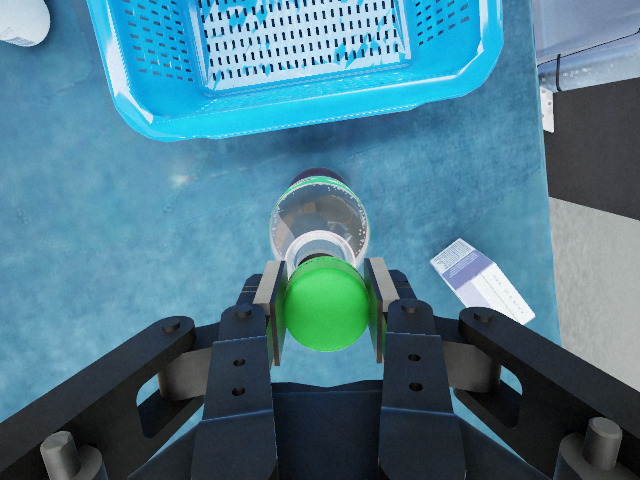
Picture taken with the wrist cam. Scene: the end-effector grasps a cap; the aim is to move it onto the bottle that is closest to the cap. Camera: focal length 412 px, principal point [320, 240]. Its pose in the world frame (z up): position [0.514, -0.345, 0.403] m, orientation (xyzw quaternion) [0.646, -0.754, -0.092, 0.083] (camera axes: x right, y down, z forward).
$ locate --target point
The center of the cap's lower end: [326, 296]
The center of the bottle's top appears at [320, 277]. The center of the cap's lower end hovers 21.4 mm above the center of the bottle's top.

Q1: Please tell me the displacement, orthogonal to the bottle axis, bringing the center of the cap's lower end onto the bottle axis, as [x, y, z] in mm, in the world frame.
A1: [0.1, 2.1, 0.0]

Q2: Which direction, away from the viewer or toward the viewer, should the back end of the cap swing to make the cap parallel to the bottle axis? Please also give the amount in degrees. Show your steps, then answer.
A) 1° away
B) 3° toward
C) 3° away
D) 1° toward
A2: If it were straight, the cap would be seen about 22° from end-on
It's seen about 19° from end-on
Its back end leans 22 - 19 = 3° toward the viewer, so its leading end points away from the viewer
So: C

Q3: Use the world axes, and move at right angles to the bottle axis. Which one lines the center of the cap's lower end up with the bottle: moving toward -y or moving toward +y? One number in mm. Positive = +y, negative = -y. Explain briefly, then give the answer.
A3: Move to the right ≈ -2.1 mm, along [-0.12, -0.99, 0.00]
Move away from the viewer ≈ 0.1 mm, along [-0.99, 0.12, 0.00]
y: -2.1 × -0.99 + 0.1 × 0.12 = 2.1 mm
So: +2.1

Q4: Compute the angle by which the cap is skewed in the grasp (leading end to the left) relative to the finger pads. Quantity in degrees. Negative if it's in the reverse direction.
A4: +1

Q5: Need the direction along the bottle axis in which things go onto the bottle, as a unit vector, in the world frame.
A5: [0.00, 0.00, -1.00]

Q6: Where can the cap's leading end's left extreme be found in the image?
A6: [284, 297]

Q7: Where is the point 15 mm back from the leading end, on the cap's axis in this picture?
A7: [326, 310]

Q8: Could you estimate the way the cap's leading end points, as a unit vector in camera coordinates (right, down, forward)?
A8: [0.00, -0.19, 0.98]

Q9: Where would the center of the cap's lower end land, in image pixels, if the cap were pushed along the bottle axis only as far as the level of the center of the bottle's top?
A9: [324, 277]

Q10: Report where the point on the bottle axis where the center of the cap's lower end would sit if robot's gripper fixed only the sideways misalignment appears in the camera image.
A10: [320, 296]
